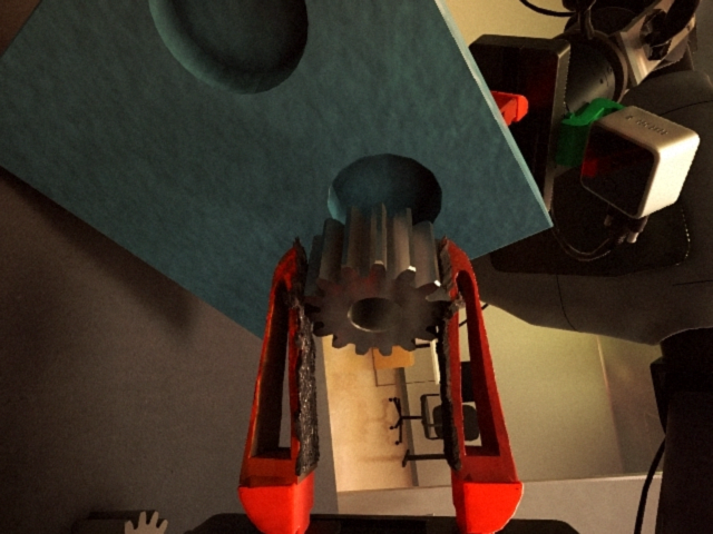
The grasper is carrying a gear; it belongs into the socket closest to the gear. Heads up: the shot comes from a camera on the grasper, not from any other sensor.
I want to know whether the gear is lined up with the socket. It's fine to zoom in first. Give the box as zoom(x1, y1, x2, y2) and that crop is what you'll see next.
zoom(230, 100, 490, 360)
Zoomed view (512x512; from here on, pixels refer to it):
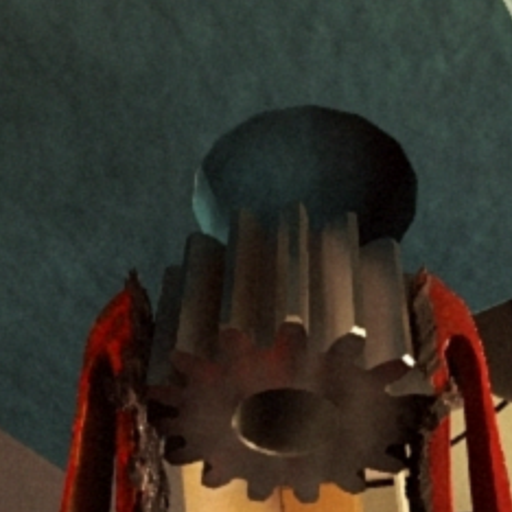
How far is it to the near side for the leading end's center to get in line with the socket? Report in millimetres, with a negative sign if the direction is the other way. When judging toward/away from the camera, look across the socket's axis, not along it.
-2.7
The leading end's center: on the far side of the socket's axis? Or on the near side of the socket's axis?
Near side
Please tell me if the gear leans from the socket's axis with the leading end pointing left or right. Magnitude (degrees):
0°
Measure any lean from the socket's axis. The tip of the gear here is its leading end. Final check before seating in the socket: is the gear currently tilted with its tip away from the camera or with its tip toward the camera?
It is tilted with its tip 2° away from the camera.
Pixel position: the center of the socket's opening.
(304, 203)
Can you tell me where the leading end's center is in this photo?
(288, 303)
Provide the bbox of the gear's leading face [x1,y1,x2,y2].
[162, 198, 417, 386]
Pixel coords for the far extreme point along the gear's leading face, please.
(288, 387)
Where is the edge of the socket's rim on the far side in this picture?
(302, 284)
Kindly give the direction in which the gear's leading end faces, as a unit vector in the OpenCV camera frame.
[0.04, -0.71, 0.71]
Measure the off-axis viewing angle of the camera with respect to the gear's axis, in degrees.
43°
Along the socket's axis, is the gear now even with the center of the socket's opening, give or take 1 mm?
No
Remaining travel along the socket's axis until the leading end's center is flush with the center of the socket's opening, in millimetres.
29.8 mm
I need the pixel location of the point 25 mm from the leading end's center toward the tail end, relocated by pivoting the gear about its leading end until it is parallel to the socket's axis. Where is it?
(286, 425)
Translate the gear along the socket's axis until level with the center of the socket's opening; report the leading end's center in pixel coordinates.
(291, 192)
